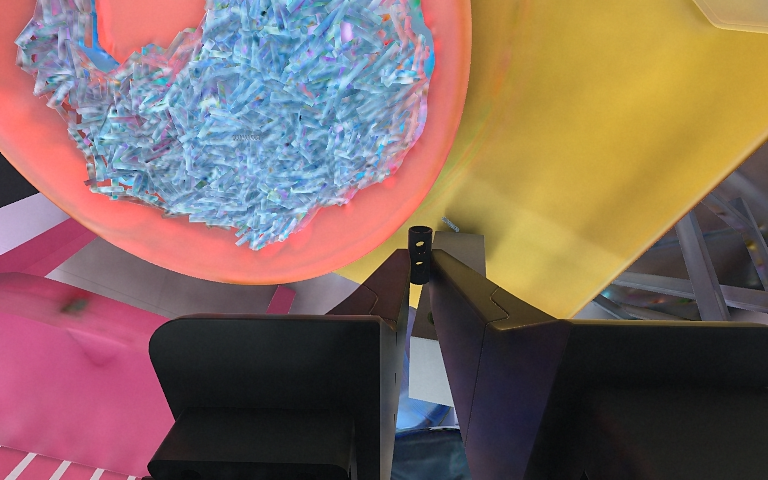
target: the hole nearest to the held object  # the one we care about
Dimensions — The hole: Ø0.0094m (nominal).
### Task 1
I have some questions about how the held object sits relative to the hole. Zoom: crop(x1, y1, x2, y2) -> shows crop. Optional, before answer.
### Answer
crop(340, 180, 520, 360)
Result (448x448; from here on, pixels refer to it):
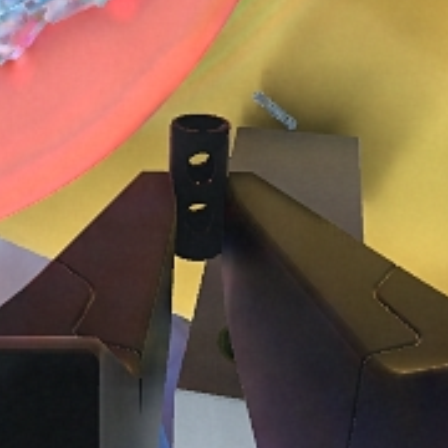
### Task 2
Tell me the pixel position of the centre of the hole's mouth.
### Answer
(252, 343)
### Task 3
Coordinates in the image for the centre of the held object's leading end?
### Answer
(194, 249)
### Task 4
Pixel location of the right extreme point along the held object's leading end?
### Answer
(224, 251)
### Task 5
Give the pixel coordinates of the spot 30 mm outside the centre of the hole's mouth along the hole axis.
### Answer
(267, 176)
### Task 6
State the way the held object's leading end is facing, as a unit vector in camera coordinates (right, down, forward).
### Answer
[0.00, 0.93, 0.36]
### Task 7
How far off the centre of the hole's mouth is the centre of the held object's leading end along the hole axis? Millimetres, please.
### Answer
20.3 mm
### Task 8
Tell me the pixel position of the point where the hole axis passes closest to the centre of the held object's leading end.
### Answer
(261, 235)
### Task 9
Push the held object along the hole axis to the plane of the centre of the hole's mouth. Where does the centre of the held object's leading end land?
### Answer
(190, 358)
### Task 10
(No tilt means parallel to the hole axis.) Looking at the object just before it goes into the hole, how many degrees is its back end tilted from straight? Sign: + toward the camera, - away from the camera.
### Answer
-9°
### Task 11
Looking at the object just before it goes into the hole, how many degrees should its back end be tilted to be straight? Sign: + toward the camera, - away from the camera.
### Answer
+9°
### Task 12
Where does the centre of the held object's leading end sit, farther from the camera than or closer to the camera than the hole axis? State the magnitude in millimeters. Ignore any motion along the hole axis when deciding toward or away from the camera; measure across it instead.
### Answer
4.6 mm closer
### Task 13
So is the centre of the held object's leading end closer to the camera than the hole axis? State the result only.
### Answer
Yes
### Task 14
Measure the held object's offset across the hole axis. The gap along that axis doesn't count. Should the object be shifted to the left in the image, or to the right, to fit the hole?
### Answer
It should be shifted to the right.
